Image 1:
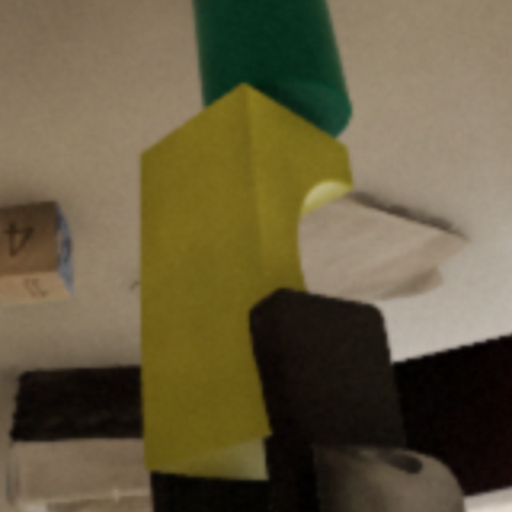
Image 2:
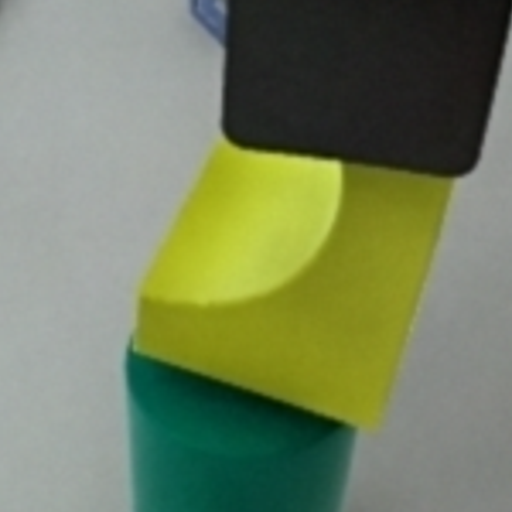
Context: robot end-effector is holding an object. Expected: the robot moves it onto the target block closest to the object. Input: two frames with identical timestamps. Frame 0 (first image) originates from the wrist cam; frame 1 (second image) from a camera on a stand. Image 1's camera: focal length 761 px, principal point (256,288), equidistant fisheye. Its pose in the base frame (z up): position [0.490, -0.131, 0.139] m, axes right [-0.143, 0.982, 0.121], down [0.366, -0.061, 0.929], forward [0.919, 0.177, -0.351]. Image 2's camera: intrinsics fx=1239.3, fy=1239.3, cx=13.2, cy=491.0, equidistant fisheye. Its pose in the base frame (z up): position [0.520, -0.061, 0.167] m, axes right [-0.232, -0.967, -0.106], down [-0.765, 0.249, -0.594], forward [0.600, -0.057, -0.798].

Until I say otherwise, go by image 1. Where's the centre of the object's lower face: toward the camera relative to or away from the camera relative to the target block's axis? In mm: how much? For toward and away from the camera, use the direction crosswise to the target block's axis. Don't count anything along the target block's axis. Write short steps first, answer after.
Image 1: leading end at (243,149), target block at (279,124)
Image 2: leading end at (290,305), target block at (245,359)
Let g be the gap along the axis, d the offset away from image 1's camera, and s the offset to the right in image 1
s ≈ -7.5 mm
In image 1 it looks 3.8 mm out along the axis: 0.84 g + 0.54 d + 0.02 s = 3.8
In image 2 it looks 5.0 mm across the axis (right is positive): -0.59 d - 0.81 s = 5.0
Solving: g = 3.5 mm, d = 1.8 mm
Answer: away, 1.8 mm
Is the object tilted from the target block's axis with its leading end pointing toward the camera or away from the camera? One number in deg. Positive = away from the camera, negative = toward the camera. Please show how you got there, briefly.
If it were straight, the object would be seen about 59° from end-on
It's seen about 55° from end-on
Its tail end leans 59 - 55 = 4° toward the camera, so its leading end points away from the camera
Answer: 4
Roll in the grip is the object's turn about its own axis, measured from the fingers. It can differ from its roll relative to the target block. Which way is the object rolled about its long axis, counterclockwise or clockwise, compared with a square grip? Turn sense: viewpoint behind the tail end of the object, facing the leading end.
clockwise
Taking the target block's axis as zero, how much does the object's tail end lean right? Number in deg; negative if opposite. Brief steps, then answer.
Leading end at (243,149)
50 mm back along its center line: (264,401)
If it were straight, that would be at (277,405)
The difference has a component of 11.7 px left
At about 6.0 px/mm, that's 11.7 / 6.0 = 2.0 mm
Its tail end leans asin(2.0 / 50) = 2° that way, so its leading end points right
Answer: -2
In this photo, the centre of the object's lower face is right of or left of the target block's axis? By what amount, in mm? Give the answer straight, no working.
left, 7.5 mm
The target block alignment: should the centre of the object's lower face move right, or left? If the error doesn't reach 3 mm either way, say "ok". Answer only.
right
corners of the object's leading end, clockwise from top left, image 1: (138,155), (245,81), (348,145), (243,204)
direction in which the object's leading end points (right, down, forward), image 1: [-0.08, -0.91, 0.42]
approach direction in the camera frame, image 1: [-0.12, -0.93, 0.35]
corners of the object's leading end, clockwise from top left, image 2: (214,195), (432,263), (376,436), (132,353)
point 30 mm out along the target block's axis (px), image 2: (254,156)
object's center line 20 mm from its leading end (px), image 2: (314,179)
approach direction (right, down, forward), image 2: [0.11, 0.59, 0.80]
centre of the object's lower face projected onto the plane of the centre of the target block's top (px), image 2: (288,326)
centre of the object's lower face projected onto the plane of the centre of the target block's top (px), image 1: (241,134)
